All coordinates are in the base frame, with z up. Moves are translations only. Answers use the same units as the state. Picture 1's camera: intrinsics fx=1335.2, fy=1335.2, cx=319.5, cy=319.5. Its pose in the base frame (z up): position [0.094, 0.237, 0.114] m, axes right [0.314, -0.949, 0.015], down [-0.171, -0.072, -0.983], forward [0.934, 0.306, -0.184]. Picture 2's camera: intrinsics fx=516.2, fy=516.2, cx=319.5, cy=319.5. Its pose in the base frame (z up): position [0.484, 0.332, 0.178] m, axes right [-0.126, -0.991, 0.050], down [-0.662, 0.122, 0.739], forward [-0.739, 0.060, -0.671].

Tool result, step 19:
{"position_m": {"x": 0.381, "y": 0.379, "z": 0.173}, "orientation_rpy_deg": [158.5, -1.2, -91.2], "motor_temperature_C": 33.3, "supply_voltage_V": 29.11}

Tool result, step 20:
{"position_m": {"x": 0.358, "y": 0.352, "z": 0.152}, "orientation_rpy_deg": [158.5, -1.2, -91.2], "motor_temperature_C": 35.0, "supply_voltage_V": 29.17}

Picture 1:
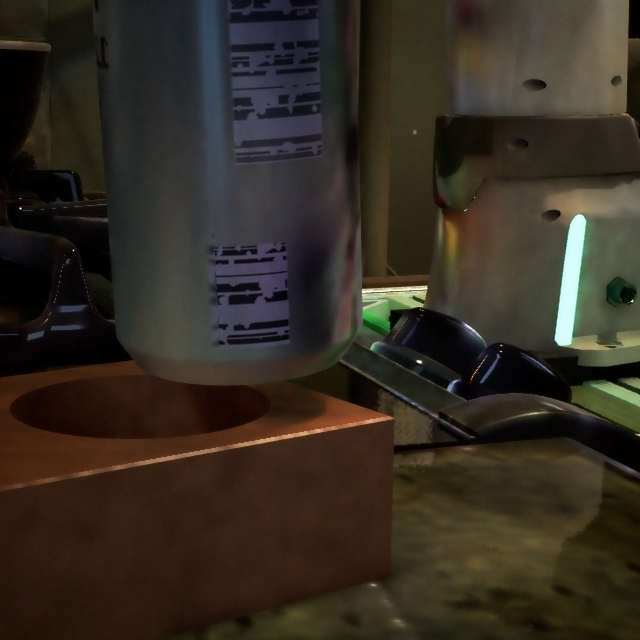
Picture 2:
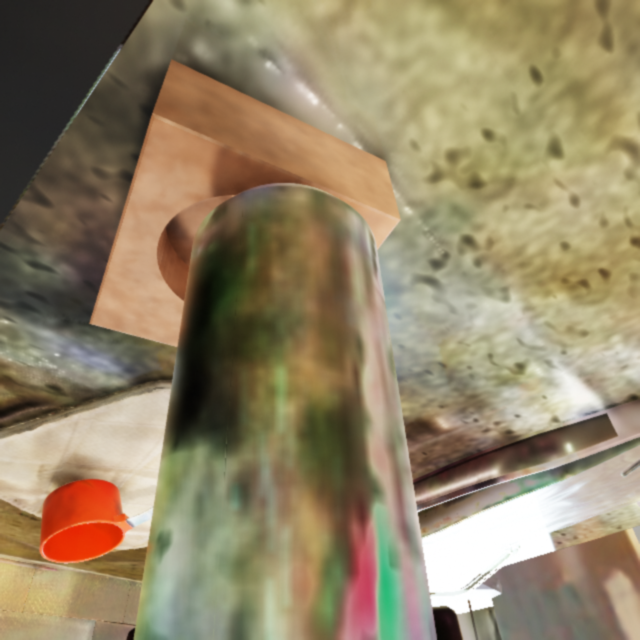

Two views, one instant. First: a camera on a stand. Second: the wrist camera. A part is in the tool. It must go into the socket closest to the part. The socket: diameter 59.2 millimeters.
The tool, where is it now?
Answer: {"x": 0.358, "y": 0.352, "z": 0.152}

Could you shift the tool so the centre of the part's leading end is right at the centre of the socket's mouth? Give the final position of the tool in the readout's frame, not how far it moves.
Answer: {"x": 0.343, "y": 0.370, "z": 0.142}

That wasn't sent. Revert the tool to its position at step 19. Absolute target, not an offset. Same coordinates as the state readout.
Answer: {"x": 0.381, "y": 0.379, "z": 0.173}
